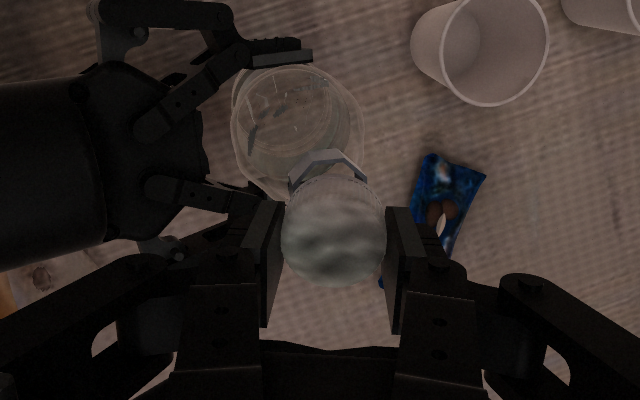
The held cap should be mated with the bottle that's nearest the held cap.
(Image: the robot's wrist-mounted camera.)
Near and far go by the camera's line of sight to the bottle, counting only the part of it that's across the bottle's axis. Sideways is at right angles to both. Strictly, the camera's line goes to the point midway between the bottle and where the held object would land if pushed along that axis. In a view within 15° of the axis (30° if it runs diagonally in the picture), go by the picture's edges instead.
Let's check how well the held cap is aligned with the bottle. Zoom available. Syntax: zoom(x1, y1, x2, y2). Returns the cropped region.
zoom(240, 120, 430, 310)
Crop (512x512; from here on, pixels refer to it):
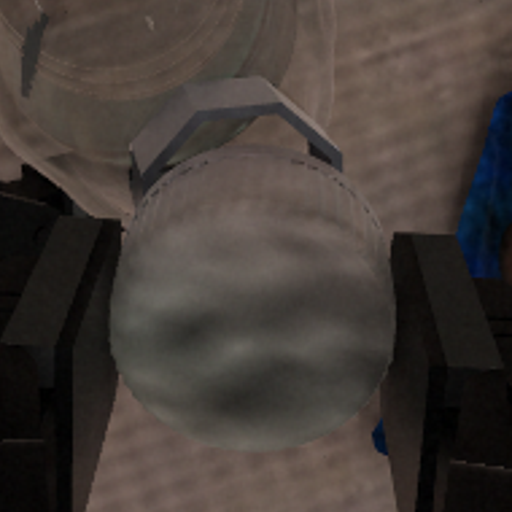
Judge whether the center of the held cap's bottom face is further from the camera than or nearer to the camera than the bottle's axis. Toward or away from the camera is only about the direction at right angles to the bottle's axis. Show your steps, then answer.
Leading end at (254, 265), bottle at (244, 203)
Gap along the axis ≈ 4.8 mm
Pushed straight on, it lands at (247, 251)
Its miss has a component of 43.4 px further from the camera
Scale that way ≈ 7.66 px/mm
Offset = 43.4 / 7.66 = 5.7 mm
So: further
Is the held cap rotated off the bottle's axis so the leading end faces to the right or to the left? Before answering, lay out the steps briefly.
Leading end at (254, 265)
10 mm back along its center line: (252, 306)
If it were straight, that would be at (270, 297)
The difference has a component of 20.3 px to the left
At about 8.94 px/mm, that's 20.3 / 8.94 = 2.3 mm
Its rear end leans asin(2.3 / 10) = 13° that way, so its leading end points to the right
So: right
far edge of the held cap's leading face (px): (308, 368)
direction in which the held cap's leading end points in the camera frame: [0.05, -0.43, 0.90]
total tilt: 13°
